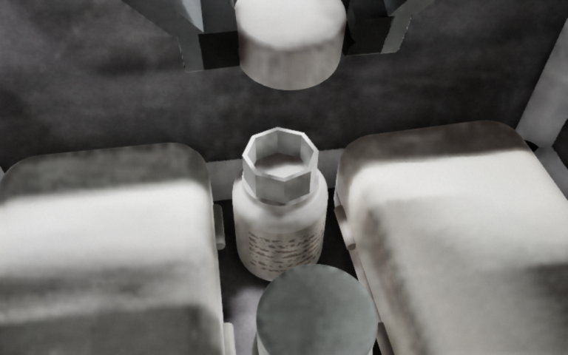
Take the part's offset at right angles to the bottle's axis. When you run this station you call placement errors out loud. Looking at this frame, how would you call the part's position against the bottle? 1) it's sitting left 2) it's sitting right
2
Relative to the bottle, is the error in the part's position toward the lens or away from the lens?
Away from the lens
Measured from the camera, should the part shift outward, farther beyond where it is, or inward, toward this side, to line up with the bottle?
Inward
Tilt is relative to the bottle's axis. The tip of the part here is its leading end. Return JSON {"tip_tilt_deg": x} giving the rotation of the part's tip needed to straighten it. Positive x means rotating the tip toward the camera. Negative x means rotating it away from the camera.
{"tip_tilt_deg": 9}
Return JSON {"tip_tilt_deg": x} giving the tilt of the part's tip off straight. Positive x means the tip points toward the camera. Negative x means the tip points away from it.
{"tip_tilt_deg": -9}
